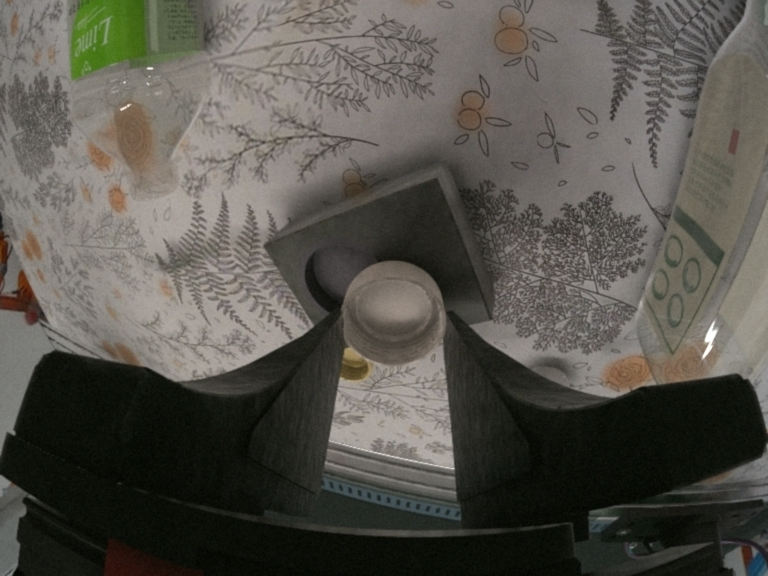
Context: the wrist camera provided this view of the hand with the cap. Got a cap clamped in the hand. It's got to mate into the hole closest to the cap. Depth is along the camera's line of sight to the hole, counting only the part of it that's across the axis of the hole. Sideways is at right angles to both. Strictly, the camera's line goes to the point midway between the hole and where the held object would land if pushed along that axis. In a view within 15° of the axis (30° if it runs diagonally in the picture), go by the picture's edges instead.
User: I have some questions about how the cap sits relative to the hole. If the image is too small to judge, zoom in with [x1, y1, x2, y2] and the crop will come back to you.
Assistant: [240, 100, 570, 430]
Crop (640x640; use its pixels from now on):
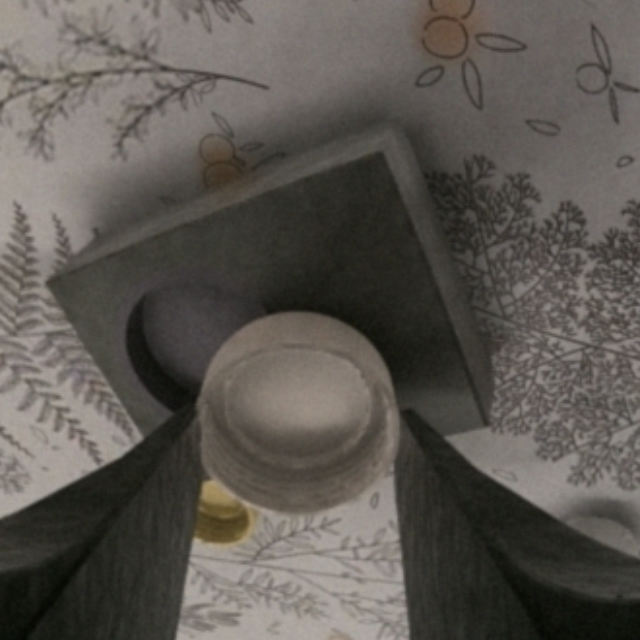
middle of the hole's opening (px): [206, 358]
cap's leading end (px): [298, 395]
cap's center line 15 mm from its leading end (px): [296, 432]
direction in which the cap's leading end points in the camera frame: [0.04, -0.45, 0.89]
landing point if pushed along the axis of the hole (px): [306, 375]
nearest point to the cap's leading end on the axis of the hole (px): [194, 376]

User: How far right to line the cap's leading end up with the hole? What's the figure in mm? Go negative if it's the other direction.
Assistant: -21.7

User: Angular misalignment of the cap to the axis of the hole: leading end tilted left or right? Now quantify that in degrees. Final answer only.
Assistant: left, 8.6°

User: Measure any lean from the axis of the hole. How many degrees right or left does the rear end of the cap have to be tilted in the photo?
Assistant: 8.6° left.

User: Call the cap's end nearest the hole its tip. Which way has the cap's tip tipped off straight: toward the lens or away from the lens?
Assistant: Away from the lens, by 12.2°.

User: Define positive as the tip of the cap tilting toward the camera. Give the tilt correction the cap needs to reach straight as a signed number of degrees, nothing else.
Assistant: 12.2
